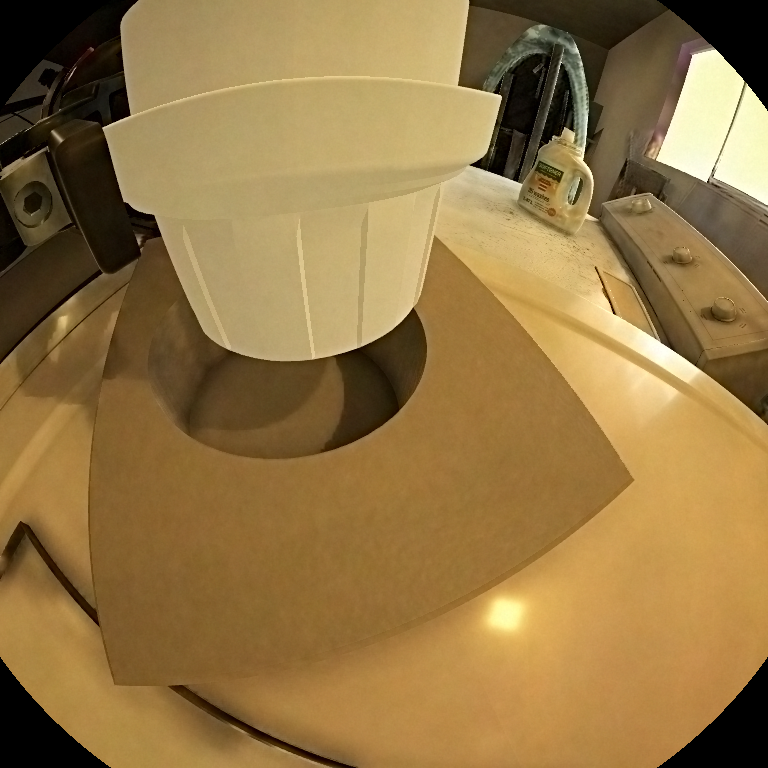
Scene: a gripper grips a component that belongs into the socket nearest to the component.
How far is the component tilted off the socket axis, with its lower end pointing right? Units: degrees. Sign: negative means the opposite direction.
5
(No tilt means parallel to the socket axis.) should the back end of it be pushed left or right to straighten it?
right
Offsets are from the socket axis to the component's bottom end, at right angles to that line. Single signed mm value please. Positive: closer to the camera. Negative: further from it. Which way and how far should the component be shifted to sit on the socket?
12.4
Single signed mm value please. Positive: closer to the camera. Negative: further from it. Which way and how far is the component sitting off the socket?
-12.4
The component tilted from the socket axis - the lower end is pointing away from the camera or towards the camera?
away
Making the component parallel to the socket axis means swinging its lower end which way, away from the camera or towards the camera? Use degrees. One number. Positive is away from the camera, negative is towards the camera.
-2
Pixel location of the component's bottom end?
x=305, y=276
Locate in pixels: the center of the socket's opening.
x=284, y=325
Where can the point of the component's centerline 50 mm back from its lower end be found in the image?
x=293, y=67
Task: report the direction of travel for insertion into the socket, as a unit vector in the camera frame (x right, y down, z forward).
[-0.16, 0.62, 0.77]
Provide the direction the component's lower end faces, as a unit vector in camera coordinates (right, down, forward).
[-0.07, 0.58, 0.81]
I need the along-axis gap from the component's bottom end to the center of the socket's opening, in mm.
5.5 mm
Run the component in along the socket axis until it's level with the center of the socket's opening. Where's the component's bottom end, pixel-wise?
x=305, y=293
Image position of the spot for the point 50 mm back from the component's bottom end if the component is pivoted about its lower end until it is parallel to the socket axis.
x=319, y=67
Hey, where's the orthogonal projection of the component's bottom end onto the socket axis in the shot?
x=283, y=307
